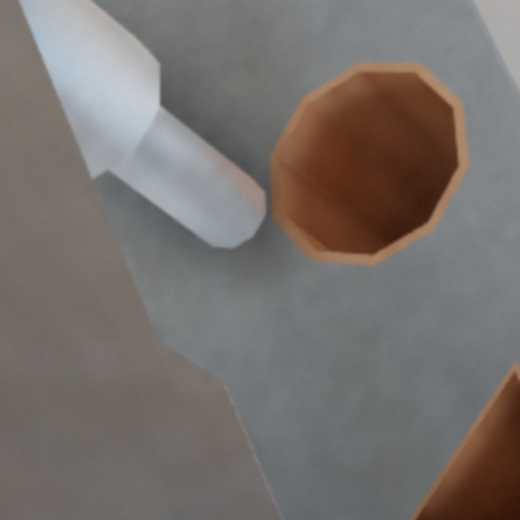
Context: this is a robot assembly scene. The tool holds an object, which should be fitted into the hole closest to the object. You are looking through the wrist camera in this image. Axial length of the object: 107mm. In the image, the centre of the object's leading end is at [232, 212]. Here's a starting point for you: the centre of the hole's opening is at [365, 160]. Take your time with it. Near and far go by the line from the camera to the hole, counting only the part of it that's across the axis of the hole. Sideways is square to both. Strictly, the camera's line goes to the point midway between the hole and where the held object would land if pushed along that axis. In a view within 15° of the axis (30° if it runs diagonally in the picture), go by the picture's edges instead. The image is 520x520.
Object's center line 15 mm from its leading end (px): [95, 107]
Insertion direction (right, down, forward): [0.59, 0.45, 0.66]

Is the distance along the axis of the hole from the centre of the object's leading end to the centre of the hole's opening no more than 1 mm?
No
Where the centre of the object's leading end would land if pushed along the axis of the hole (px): [288, 253]
